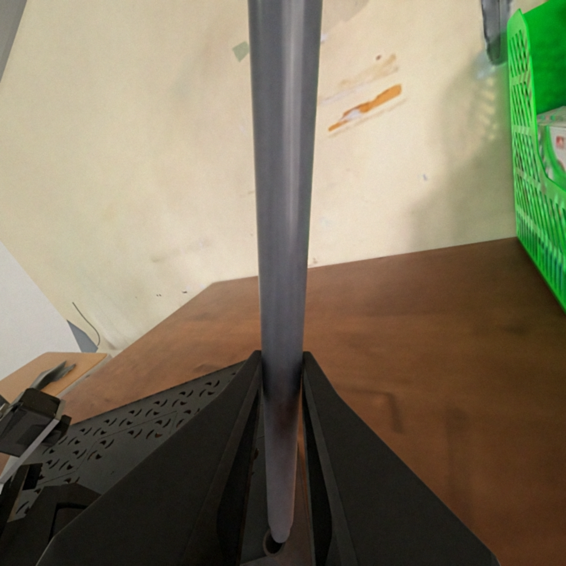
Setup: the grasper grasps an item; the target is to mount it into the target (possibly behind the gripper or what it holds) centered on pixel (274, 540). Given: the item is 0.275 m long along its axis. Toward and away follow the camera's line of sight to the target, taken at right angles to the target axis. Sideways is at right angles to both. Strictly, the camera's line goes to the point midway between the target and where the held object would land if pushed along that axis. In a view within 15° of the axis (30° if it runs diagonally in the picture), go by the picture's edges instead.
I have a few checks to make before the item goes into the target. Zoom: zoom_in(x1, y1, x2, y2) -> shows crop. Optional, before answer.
zoom_in(240, 466, 340, 566)
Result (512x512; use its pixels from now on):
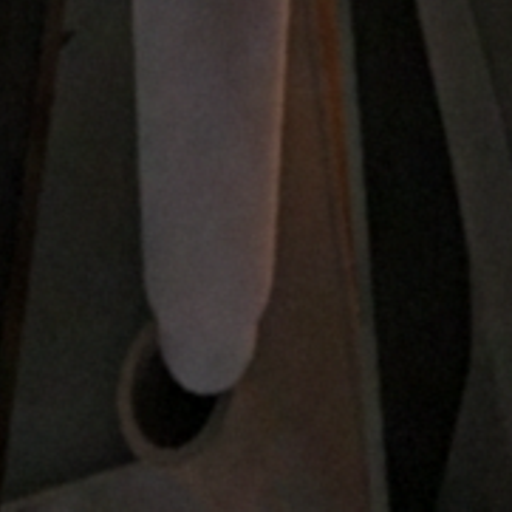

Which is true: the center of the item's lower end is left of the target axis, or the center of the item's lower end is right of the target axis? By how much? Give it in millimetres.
6.3 mm right

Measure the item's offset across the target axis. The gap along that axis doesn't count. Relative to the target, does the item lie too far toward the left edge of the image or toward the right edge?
It lies too far toward the right edge.

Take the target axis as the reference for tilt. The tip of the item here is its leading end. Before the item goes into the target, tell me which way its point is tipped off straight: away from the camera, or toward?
Away

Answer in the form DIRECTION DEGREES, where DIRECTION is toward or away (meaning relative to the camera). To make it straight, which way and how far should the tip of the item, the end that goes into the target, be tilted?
toward 19

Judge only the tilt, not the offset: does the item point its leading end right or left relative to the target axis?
Left

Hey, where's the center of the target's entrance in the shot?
(176, 381)

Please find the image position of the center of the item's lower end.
(207, 329)

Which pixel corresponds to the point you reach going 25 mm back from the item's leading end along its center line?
(208, 238)

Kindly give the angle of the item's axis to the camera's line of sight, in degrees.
19

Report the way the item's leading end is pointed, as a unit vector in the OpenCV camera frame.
[-0.01, 0.89, 0.47]

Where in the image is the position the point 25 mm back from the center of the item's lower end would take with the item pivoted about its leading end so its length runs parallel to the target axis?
(133, 223)

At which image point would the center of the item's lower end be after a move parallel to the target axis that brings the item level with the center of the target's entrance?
(222, 350)
